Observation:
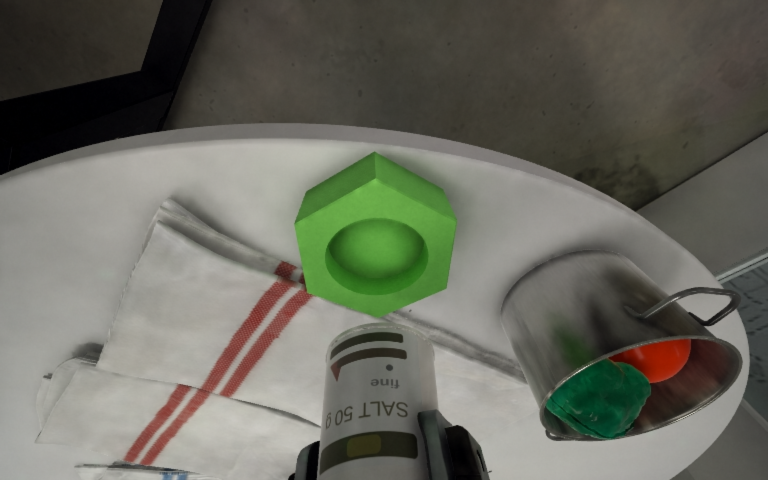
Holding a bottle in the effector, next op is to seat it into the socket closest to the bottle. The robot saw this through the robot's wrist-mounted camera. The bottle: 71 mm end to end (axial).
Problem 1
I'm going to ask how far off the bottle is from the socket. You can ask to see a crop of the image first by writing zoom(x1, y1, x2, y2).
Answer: zoom(120, 100, 500, 480)
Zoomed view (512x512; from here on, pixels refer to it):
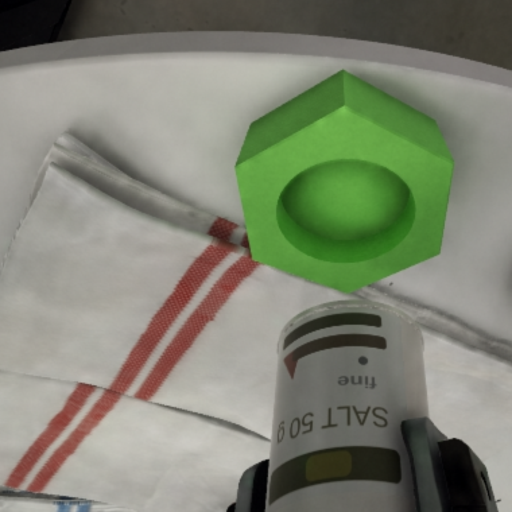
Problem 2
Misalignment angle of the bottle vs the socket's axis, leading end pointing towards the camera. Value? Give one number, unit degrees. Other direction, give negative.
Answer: 0
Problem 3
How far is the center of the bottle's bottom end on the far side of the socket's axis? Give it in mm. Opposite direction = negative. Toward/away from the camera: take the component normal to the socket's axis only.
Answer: 26.9
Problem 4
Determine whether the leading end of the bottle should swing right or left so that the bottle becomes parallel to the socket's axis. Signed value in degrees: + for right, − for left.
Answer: -1
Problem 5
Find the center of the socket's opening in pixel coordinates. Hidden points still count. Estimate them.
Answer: [346, 215]
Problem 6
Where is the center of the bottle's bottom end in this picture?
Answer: [350, 344]
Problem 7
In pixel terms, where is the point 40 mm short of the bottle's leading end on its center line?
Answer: [354, 490]
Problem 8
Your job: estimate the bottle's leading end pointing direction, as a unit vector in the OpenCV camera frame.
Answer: [-0.03, -0.57, 0.82]
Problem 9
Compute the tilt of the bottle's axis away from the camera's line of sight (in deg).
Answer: 55°
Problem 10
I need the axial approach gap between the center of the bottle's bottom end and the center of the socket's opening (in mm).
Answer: 32.1 mm
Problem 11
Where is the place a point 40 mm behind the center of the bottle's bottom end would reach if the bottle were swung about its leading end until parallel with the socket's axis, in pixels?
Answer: [356, 490]
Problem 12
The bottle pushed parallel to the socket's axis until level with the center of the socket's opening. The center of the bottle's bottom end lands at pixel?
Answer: [347, 270]
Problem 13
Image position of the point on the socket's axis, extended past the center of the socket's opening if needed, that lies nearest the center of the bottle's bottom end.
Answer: [349, 286]
